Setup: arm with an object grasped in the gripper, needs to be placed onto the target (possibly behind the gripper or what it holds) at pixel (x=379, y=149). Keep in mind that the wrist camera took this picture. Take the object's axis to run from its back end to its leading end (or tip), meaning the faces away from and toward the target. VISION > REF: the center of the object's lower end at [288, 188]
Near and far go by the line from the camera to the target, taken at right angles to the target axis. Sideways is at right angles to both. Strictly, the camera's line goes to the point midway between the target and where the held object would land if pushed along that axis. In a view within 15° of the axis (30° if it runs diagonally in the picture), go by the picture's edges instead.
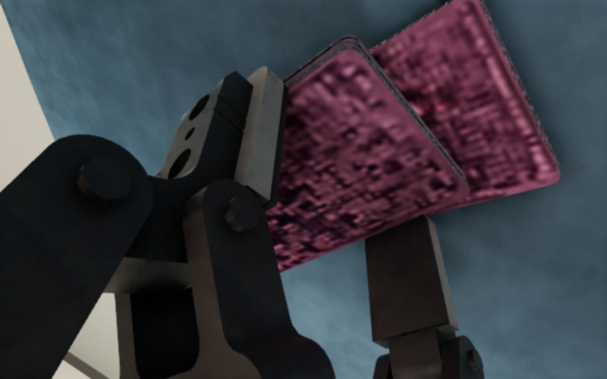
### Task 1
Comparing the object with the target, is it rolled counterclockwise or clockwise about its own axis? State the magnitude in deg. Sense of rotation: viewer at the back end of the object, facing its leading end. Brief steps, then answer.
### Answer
Across its leading end, its midline runs from [213, 131] to [344, 232]
Matched to the target, that would run from [213, 131] to [345, 232]
So it's rolled about 0°
Answer: 0 degrees
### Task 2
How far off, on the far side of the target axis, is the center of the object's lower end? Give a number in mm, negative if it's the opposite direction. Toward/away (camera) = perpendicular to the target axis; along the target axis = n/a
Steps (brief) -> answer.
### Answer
Leading end at [288, 188], target at [379, 149]
Gap along the axis ≈ 29.3 mm
Pushed straight on, it lands at [326, 145]
Its miss has a component of 28.8 px away from the camera
Scale that way ≈ 2.33 px/mm
Offset = 28.8 / 2.33 = 12.4 mm
Answer: 12.4
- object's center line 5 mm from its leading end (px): [286, 201]
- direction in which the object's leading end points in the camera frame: [0.04, -0.75, 0.65]
